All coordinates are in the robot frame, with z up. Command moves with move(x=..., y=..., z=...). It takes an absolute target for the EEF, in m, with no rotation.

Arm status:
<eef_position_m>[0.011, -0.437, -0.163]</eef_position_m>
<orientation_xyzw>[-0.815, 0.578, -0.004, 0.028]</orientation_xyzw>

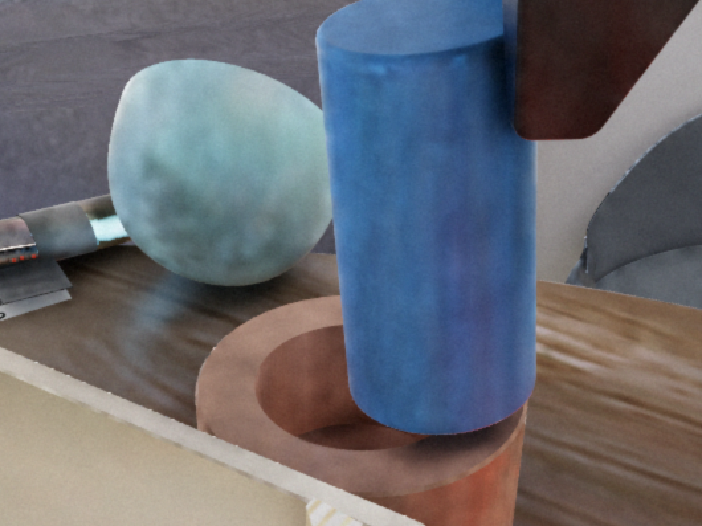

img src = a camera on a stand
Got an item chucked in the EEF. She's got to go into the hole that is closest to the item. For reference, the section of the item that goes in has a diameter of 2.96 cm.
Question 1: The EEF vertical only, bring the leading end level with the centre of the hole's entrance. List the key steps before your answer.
Now at [0.011, -0.437, -0.163]
Move by [0.000, 0.000, -0.004]
x: 0.011 + 0.000 = 0.011
y: -0.437 + 0.000 = -0.437
z: -0.163 - 0.004 = -0.167
Answer: move(x=0.011, y=-0.437, z=-0.167)

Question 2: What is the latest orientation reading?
[-0.815, 0.578, -0.004, 0.028]

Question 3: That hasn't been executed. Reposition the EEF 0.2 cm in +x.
move(x=0.013, y=-0.437, z=-0.163)
